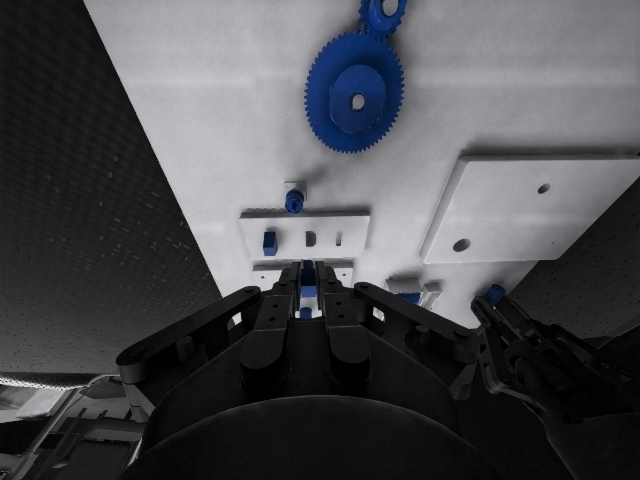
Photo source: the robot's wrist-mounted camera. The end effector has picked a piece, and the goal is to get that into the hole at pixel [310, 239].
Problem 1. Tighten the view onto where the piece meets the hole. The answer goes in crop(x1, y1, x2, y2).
crop(260, 210, 370, 320)
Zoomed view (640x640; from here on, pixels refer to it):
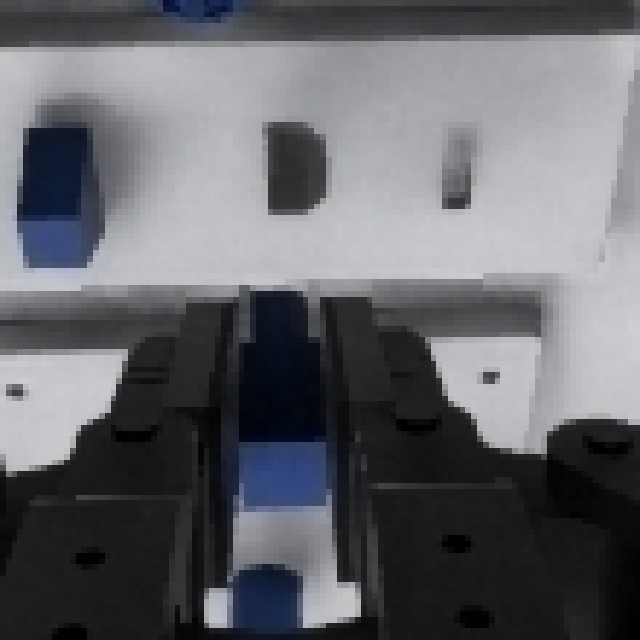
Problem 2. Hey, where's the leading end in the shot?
[280, 319]
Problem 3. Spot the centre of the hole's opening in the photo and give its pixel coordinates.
[296, 170]
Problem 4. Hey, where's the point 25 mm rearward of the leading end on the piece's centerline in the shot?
[283, 471]
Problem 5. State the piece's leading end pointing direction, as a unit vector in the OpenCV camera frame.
[-0.06, -0.77, 0.64]
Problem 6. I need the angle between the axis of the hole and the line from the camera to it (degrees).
37°
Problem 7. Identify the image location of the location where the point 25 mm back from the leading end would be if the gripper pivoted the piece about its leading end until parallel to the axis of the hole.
[280, 448]
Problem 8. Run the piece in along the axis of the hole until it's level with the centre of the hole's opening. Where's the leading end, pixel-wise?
[279, 217]
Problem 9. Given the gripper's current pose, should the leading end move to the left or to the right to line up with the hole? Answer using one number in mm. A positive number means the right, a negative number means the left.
2.8
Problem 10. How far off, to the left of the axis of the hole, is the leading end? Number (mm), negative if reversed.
2.8
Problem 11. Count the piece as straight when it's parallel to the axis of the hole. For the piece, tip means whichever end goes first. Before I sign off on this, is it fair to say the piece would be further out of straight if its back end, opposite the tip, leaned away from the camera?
Yes
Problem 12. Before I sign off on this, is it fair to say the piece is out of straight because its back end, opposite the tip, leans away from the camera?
Yes
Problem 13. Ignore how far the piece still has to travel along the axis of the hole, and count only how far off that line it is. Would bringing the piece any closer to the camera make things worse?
No
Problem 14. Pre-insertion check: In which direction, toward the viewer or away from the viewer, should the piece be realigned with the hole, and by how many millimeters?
Toward the viewer, 9.7 mm
